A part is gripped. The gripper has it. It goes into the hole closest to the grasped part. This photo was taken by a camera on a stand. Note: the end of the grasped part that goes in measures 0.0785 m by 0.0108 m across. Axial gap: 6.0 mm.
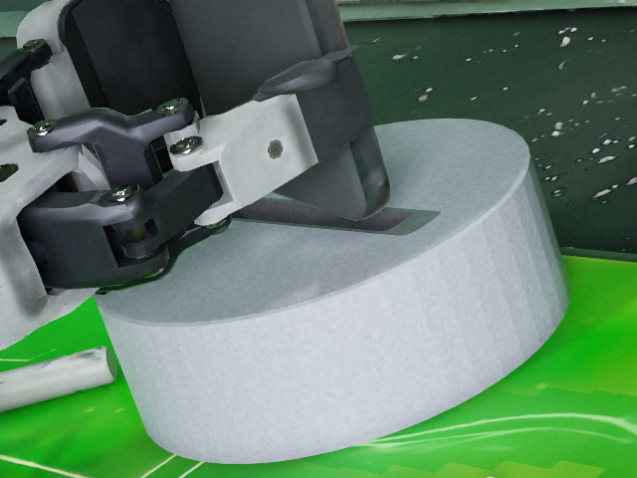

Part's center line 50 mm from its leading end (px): [260, 39]
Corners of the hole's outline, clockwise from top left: [208, 215], [237, 197], [416, 212], [387, 231]
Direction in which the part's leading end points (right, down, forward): [0.28, 0.87, 0.40]
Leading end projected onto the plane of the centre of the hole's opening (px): [317, 216]
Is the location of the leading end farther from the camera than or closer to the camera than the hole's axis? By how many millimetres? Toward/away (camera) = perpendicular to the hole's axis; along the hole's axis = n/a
Closer, 4.1 mm
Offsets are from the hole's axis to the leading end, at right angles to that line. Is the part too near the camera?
Yes
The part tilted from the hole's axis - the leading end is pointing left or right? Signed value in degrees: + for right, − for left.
-1
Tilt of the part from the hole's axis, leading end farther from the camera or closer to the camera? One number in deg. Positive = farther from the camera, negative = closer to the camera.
3
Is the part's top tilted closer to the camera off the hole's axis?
Yes
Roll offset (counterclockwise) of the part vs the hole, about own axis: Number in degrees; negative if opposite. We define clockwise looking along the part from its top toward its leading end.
-10
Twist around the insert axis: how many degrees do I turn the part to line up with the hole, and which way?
10°, counterclockwise
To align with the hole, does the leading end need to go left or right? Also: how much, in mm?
Left, 2.2 mm
